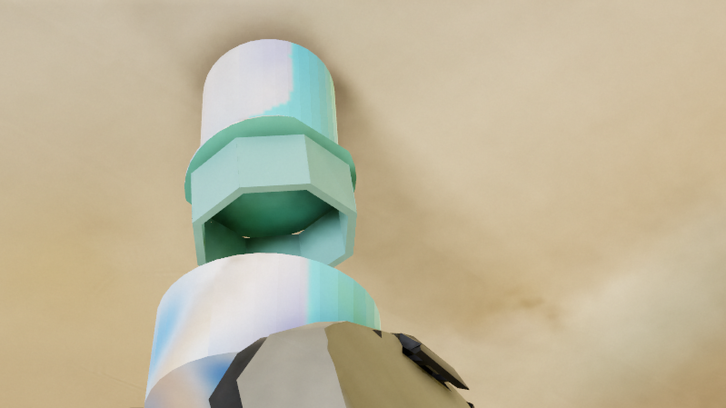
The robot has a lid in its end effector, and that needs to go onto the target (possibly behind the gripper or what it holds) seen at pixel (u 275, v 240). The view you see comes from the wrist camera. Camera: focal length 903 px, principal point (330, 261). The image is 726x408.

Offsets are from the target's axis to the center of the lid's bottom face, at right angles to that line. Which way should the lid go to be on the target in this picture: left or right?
right

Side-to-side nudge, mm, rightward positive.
2.2 mm

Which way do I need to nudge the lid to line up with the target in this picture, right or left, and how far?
Right, 2.2 mm

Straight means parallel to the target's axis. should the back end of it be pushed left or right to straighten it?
right

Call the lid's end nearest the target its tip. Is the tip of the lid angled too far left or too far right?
Too far right

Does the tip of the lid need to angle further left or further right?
Further left

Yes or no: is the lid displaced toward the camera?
Yes

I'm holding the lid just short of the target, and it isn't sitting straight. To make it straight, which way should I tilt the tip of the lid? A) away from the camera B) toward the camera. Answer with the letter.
A

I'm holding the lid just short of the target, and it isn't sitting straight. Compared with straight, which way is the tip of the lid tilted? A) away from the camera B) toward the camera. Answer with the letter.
B
